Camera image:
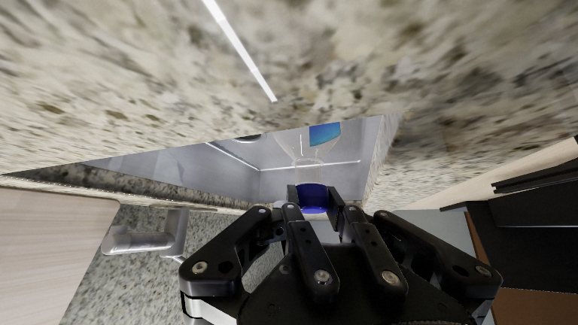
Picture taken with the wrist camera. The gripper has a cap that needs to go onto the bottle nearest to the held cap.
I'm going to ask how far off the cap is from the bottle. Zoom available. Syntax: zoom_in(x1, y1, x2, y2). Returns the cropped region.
zoom_in(260, 140, 360, 240)
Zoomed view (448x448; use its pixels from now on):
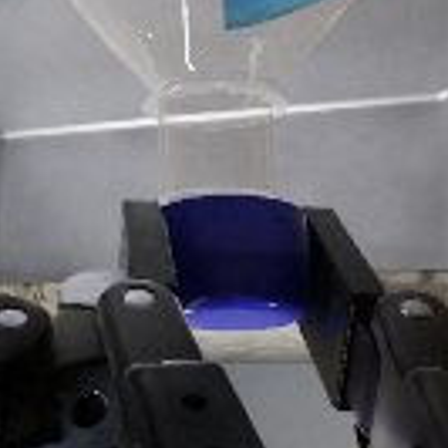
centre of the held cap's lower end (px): (228, 217)
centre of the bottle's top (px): (217, 200)
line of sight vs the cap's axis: 73°
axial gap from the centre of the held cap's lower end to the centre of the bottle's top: 6.2 mm
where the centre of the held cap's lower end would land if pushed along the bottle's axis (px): (227, 186)
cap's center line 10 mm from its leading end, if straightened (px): (229, 269)
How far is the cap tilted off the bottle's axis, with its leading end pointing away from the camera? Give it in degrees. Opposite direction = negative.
6
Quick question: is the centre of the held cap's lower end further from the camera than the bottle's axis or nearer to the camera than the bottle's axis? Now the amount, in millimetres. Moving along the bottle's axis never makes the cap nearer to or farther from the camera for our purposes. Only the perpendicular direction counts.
Unclear from this view: probably between 24.0 mm nearer and 9.0 mm nearer. A closer look or another angle would help.
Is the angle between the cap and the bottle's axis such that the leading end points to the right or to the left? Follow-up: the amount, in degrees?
0°
